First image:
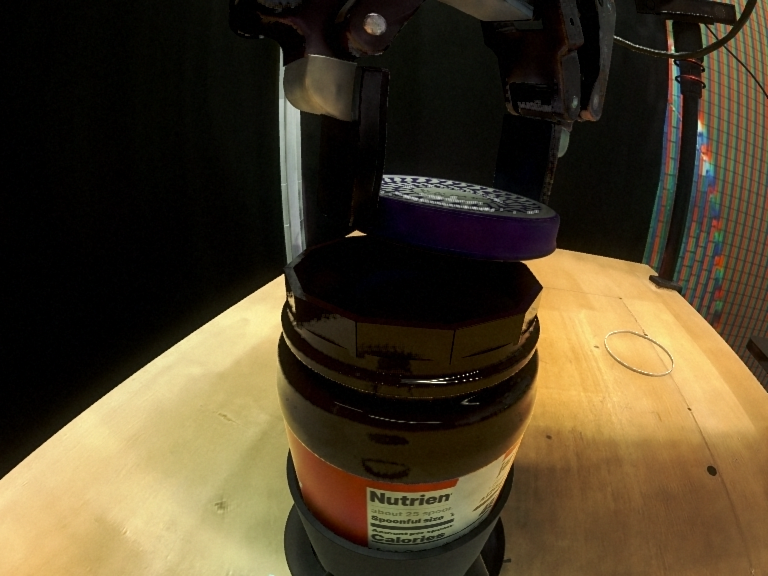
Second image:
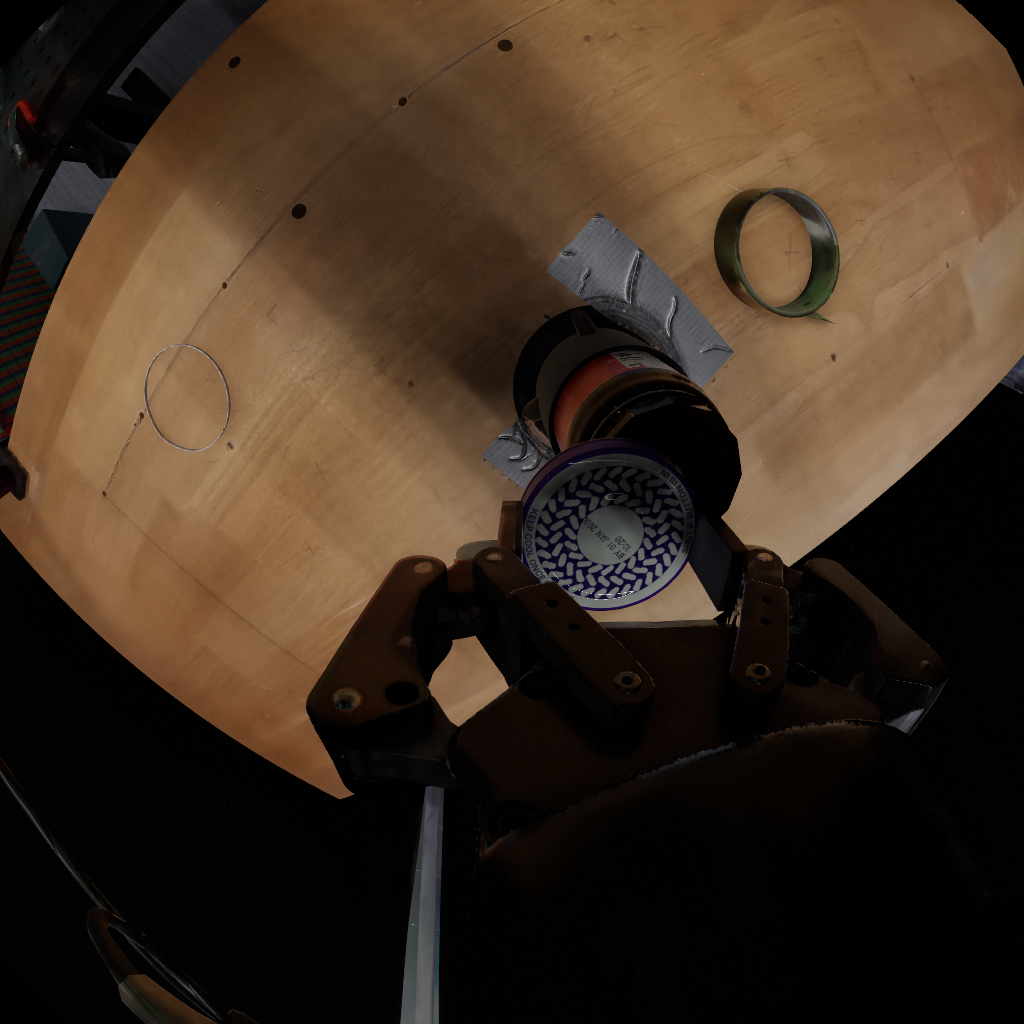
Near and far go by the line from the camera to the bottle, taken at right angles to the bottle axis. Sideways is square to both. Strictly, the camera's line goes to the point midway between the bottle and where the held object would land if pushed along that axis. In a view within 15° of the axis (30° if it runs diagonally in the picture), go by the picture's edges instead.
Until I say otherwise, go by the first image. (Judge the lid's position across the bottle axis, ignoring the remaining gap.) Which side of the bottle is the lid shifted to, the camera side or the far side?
The far side, 27.7 mm.
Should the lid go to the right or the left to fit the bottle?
It should go to the left.
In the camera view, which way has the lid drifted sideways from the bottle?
To the right
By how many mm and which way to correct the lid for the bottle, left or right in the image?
8.2 mm left
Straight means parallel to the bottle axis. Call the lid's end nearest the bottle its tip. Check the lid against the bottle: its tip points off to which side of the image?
Left
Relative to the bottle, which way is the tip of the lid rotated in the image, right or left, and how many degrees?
Left, 4 degrees
